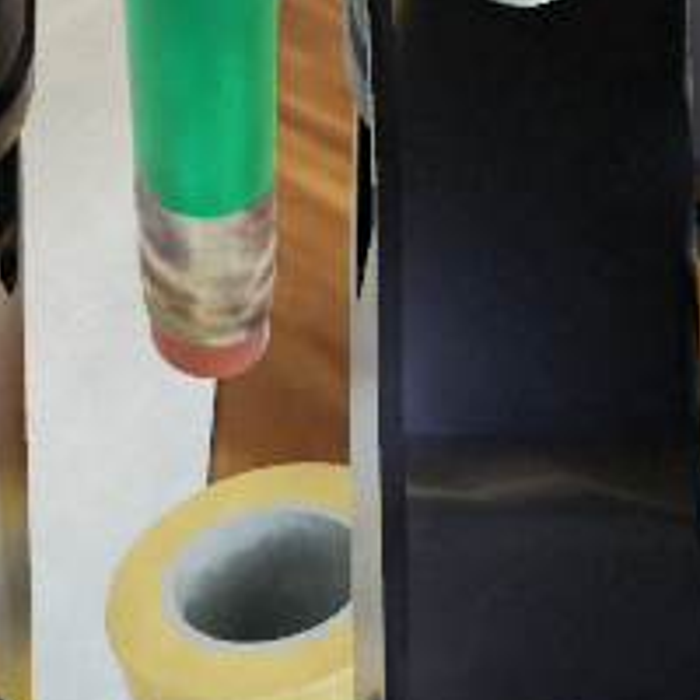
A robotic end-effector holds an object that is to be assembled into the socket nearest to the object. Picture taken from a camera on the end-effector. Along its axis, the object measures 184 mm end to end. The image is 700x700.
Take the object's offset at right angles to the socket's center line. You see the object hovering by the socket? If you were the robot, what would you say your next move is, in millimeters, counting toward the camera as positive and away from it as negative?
+1.4 mm

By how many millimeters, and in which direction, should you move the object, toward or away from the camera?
1.4 mm toward the camera

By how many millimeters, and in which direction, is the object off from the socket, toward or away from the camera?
1.4 mm away from the camera

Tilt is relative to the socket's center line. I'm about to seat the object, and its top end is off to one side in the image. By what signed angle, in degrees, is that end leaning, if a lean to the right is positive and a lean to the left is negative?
6.3°

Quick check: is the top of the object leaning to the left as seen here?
No.

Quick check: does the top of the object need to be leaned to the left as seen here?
Yes.

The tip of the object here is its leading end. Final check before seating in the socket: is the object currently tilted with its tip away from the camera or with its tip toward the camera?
It is tilted with its tip 27.1° away from the camera.

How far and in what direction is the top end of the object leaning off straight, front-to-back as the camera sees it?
27.1° toward the camera

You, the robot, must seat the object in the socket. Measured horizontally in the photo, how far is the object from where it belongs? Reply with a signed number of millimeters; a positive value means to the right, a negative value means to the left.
+1.2 mm

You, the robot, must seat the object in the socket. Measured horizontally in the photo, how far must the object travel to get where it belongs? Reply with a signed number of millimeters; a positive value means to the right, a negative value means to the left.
-1.2 mm
